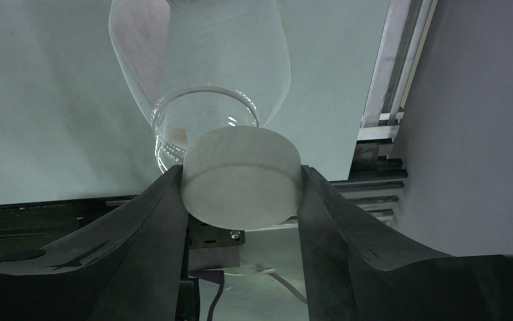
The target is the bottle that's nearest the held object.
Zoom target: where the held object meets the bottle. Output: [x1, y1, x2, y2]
[160, 30, 410, 280]
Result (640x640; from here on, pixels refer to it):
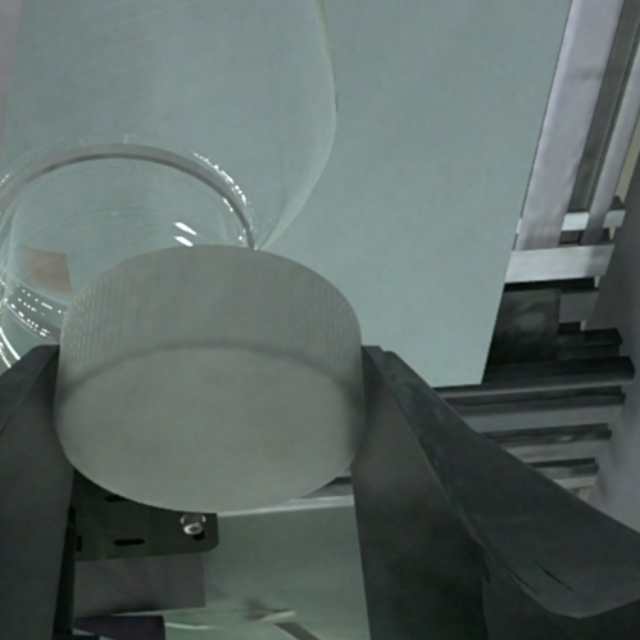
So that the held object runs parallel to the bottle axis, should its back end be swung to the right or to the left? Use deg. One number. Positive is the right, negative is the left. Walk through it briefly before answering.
Leading end at (212, 346)
10 mm back along its center line: (210, 403)
If it were straight, that would be at (216, 399)
The difference has a component of 5.6 px to the left
At about 7.26 px/mm, that's 5.6 / 7.26 = 0.8 mm
Its back end leans asin(0.8 / 10) = 5° that way, so its leading end points to the right
Final answer: 5
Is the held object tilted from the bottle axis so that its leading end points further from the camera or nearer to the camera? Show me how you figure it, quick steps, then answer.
Leading end at (212, 346)
10 mm back along its center line: (210, 403)
If it were straight, that would be at (216, 399)
The difference has a component of 3.7 px further from the camera
At about 4.63 px/mm, that's 3.7 / 4.63 = 0.8 mm
Its back end leans asin(0.8 / 10) = 5° that way, so its leading end points nearer to the camera
Final answer: Nearer
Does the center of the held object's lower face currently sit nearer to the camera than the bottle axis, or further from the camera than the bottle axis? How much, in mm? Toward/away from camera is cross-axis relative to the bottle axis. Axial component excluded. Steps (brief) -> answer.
Leading end at (212, 346), bottle at (119, 334)
Gap along the axis ≈ 4.8 mm
Pushed straight on, it lands at (210, 322)
Its miss has a component of 9.1 px nearer to the camera
Scale that way ≈ 4.68 px/mm
Offset = 9.1 / 4.68 = 1.9 mm
Final answer: Nearer, 1.9 mm
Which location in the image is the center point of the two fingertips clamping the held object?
(210, 345)
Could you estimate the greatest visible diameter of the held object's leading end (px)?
300 px
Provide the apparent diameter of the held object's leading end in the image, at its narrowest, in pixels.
185 px
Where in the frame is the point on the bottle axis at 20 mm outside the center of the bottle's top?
(119, 443)
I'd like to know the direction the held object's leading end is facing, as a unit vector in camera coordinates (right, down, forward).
[0.00, -0.78, 0.62]
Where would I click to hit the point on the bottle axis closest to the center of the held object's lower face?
(119, 359)
